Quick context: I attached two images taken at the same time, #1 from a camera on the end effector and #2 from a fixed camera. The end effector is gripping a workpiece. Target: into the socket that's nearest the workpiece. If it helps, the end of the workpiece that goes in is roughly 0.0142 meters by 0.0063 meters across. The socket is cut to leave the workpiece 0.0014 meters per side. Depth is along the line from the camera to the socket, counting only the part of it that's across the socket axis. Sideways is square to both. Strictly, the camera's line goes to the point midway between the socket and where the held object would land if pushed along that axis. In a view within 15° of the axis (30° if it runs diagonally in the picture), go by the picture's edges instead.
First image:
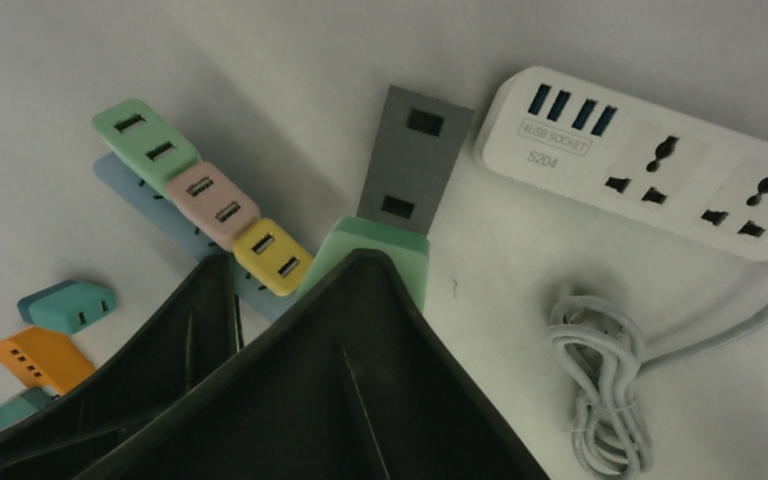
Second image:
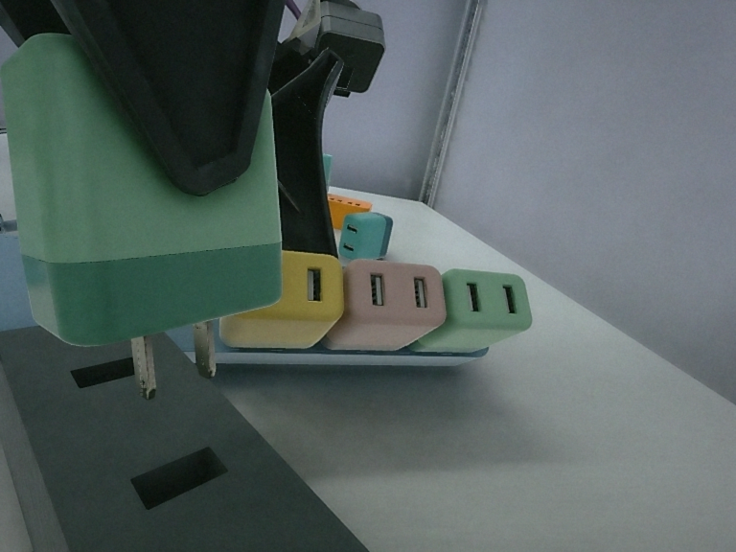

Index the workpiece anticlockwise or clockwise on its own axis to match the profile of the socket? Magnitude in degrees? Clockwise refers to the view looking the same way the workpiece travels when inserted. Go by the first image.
Clockwise, 3 degrees

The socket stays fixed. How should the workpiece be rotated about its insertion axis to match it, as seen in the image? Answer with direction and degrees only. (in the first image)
clockwise 3 degrees

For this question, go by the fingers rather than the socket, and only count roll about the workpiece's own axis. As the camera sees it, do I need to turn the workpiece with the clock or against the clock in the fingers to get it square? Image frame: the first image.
with

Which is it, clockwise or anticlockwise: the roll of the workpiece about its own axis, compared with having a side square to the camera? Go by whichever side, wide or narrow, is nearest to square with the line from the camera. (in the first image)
Anticlockwise

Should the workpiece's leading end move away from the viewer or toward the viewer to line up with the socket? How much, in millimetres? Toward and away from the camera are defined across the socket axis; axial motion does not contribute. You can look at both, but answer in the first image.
Toward, 6.5 mm

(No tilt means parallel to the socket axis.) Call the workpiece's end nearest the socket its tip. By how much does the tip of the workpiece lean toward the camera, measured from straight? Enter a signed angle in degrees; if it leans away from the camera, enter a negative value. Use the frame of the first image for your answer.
14°

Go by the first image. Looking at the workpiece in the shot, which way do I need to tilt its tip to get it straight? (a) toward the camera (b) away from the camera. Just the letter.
b
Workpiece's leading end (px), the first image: (387, 227)
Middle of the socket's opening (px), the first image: (397, 207)
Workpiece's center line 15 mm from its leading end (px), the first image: (381, 245)
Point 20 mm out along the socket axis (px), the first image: (392, 217)
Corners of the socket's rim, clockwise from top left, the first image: (384, 194), (414, 204), (409, 219), (380, 209)
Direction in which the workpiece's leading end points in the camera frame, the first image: [0.19, -0.59, 0.79]
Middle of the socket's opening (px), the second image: (181, 475)
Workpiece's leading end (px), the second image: (178, 386)
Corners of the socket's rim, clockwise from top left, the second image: (129, 479), (209, 446), (228, 471), (147, 510)
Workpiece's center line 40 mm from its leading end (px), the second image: (160, 192)
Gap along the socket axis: 18.0 mm
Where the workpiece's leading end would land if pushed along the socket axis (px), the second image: (174, 454)
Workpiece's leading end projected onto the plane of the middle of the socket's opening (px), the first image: (391, 217)
